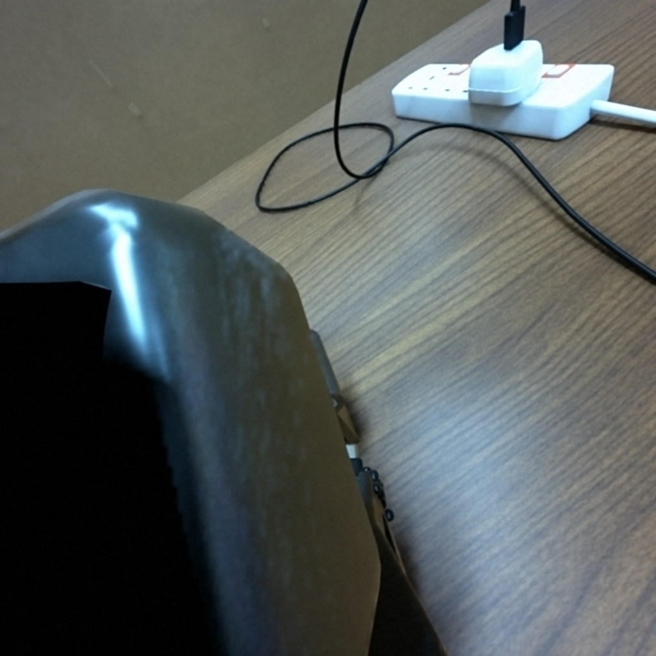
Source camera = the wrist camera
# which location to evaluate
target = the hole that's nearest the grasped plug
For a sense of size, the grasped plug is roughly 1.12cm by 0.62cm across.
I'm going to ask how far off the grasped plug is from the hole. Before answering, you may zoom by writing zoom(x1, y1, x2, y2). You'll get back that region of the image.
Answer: zoom(270, 380, 370, 480)
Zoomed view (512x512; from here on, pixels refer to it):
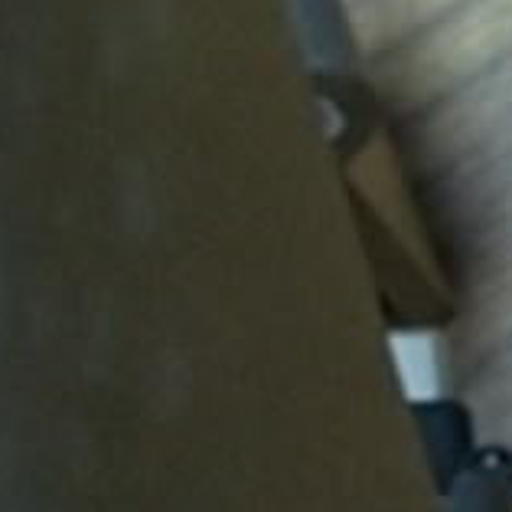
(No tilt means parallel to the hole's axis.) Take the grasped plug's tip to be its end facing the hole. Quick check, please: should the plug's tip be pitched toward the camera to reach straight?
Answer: Yes
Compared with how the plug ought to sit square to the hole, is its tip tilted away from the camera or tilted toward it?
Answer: Away from the camera
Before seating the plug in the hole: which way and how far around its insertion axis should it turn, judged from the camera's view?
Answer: counterclockwise 21°
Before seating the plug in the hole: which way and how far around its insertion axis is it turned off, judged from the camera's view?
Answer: clockwise 21°
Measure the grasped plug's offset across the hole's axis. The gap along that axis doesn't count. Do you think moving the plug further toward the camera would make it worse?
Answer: No
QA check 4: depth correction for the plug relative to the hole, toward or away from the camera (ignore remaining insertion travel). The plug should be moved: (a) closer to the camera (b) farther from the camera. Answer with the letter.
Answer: a
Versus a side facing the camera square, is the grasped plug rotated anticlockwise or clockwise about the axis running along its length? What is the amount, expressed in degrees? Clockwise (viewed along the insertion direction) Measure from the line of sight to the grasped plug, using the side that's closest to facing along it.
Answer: clockwise, 2 degrees
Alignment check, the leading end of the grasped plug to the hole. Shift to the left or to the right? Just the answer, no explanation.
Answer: left
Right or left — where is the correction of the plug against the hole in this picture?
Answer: Left
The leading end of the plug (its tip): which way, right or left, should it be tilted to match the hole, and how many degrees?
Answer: Left, 14°
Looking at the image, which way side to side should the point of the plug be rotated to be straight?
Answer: Left
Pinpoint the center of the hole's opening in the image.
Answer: (268, 143)
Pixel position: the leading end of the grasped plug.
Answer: (395, 333)
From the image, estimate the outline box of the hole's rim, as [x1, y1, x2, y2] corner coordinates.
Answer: [191, 96, 342, 188]
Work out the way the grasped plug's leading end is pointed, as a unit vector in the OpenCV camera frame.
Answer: [-0.02, -0.58, 0.82]
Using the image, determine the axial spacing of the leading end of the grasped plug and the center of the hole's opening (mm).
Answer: 17.8 mm
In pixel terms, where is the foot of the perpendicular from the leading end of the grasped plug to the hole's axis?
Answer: (328, 328)
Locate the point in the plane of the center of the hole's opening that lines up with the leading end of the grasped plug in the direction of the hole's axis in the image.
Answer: (331, 152)
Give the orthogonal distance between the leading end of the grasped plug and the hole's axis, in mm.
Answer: 7.4 mm
